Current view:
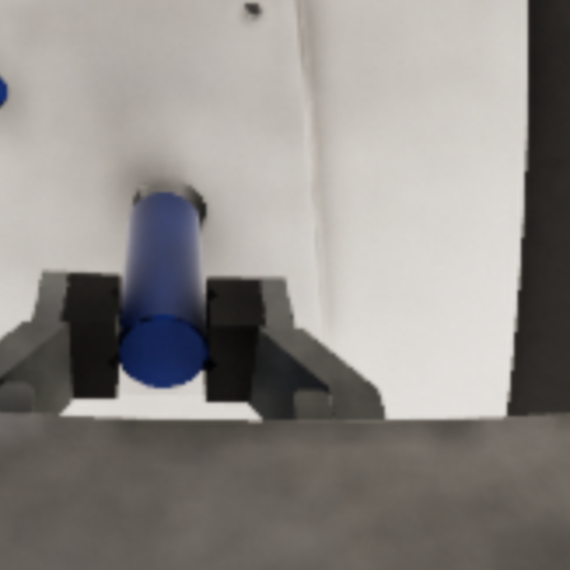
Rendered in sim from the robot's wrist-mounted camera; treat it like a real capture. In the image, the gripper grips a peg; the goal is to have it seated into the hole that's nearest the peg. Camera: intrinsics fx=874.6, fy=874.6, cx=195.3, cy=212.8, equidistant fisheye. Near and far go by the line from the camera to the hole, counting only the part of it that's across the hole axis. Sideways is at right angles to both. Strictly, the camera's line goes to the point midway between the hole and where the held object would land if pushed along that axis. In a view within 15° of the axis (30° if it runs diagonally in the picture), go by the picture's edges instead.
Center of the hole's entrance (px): [169, 212]
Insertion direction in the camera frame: [0.20, -0.47, 0.86]
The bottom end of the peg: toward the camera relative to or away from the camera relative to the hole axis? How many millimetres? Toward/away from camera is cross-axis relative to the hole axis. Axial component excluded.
1 mm away
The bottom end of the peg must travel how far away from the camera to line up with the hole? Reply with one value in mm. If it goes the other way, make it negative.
-1
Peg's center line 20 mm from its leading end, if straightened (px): [141, 270]
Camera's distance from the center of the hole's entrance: 19.9 cm
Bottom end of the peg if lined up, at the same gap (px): [164, 221]
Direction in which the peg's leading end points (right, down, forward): [-0.03, -0.46, 0.89]
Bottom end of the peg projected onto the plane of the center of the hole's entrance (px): [168, 213]
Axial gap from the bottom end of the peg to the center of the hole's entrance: 5 mm
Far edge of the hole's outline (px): [155, 240]
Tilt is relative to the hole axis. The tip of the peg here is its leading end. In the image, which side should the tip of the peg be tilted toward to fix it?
Right
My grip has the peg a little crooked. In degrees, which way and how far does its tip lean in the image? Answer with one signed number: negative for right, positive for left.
11.3°
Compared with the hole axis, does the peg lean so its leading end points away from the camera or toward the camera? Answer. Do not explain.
Away
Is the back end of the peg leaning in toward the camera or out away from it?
toward
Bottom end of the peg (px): [163, 223]
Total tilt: 13.0°
